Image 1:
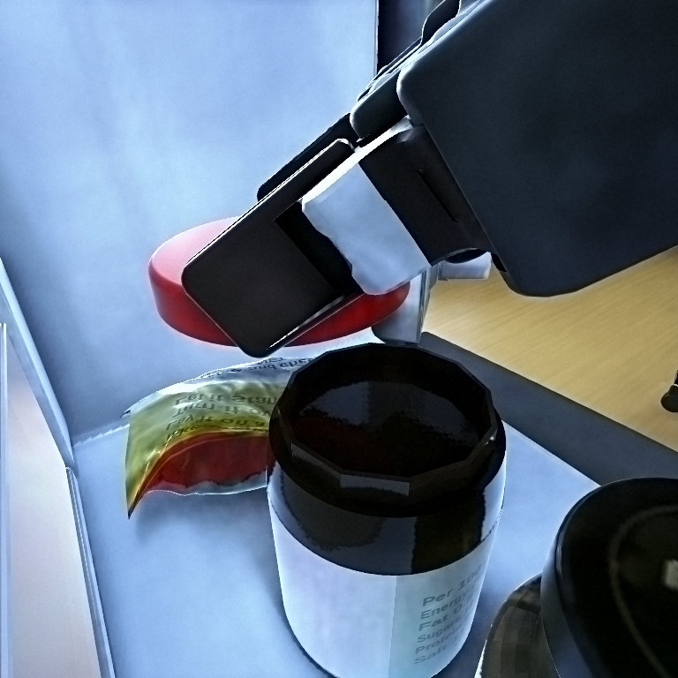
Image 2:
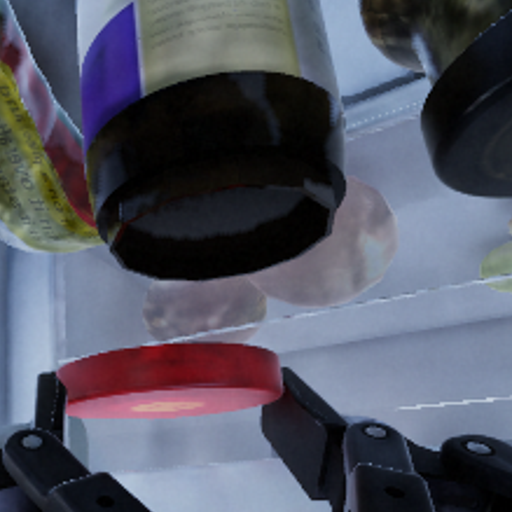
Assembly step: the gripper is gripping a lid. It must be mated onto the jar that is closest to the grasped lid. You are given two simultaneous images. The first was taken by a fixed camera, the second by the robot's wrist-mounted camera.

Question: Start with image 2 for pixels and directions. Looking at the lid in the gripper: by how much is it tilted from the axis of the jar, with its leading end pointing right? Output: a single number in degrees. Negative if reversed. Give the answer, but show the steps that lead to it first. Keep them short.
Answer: Leading end at x=163, y=369
10 mm back along its center line: x=166, y=403
If it were straight, that would be at x=166, y=403
The difference has a component of 0.2 px right
At about 3.52 px/mm, that's 0.2 / 3.52 = 0.1 mm
Its tail end leans asin(0.1 / 10) = 1° that way, so its leading end points left
So: -1
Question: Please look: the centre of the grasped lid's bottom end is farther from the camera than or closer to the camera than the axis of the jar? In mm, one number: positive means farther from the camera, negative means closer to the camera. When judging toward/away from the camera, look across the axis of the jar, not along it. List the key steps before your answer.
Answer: Image 2: leading end at x=163, y=369, jar at x=218, y=241
Image 1: leading end at x=286, y=283, jar at x=385, y=397
Let g be the gap along the axis, d the offset away from image 2's camera, and s the offset to the right in image 2
s ≈ -18.2 mm
In image 2 it looks 34.2 mm out along the axis: 0.91 g + 0.41 d + 0.03 s = 34.2
In image 1 it looks -27.2 mm across the axis (right is positive): -0.94 d + 0.34 s = -27.2
Solving: g = 28.1 mm, d = 22.4 mm
So: 22.4
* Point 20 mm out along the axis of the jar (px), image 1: x=388, y=333
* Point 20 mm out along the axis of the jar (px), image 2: x=227, y=314
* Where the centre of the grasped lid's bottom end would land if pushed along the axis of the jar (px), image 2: x=156, y=279
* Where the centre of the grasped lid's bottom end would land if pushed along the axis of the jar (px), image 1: x=293, y=371
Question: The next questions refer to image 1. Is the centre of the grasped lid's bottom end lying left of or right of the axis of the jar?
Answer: Left
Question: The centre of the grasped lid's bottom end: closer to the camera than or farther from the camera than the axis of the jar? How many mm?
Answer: Farther, 13.1 mm
